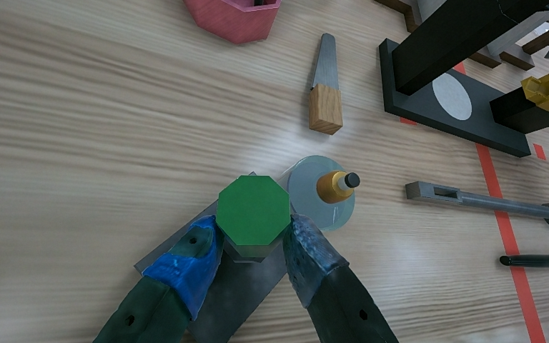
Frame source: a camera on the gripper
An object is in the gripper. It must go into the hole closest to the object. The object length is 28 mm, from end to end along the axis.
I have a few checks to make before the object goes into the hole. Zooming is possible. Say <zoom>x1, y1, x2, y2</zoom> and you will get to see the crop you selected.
<zoom>200, 160, 320, 280</zoom>
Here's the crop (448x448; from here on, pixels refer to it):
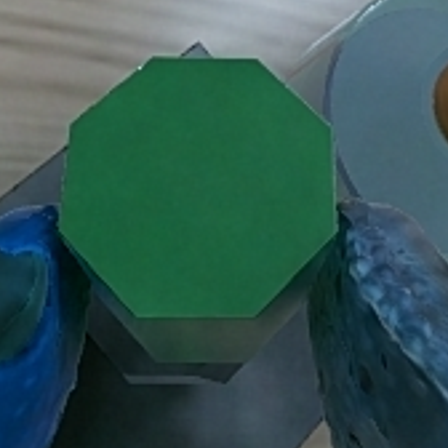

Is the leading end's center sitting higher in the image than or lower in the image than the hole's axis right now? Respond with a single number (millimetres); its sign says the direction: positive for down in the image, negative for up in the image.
-0.2

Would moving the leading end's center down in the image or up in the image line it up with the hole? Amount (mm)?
down, 0.2 mm

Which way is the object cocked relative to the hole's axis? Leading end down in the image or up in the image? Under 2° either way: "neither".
down

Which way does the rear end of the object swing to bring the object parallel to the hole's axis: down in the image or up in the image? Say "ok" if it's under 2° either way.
down

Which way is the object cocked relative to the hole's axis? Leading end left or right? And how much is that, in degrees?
right, 17°

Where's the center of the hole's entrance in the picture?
x=186, y=261

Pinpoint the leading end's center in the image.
x=206, y=254

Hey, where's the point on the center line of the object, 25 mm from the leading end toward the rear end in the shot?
x=201, y=187

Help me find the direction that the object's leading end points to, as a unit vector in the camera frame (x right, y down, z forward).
[-0.06, 0.47, 0.88]

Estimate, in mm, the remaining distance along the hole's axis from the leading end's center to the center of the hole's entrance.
Hard to tell from nearly end-on: probably 0 to 11 mm. A side view would help.

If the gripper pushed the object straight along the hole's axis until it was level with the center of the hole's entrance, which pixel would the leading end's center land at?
x=186, y=259
